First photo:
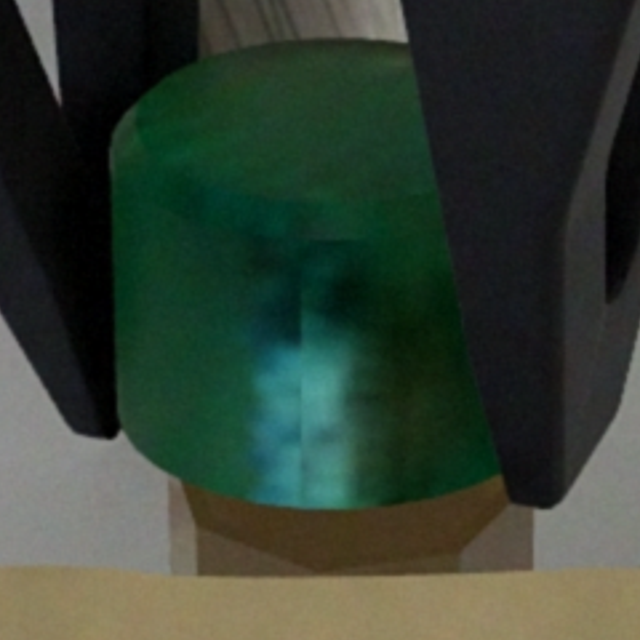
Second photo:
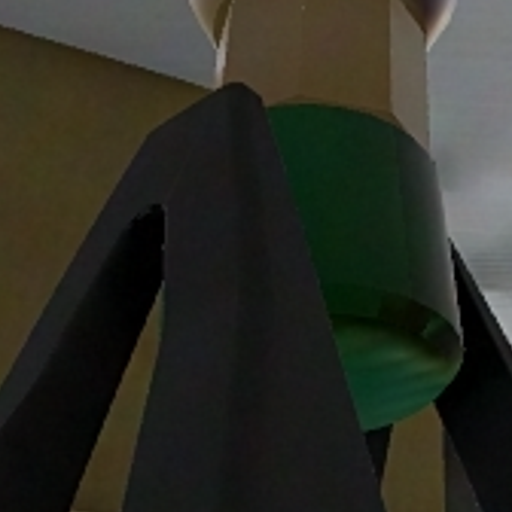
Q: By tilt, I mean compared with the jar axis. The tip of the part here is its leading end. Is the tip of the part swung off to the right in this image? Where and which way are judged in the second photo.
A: No.
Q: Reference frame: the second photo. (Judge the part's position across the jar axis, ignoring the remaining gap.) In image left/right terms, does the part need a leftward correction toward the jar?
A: No
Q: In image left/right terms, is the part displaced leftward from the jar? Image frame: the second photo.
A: Yes
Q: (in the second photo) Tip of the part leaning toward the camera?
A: No
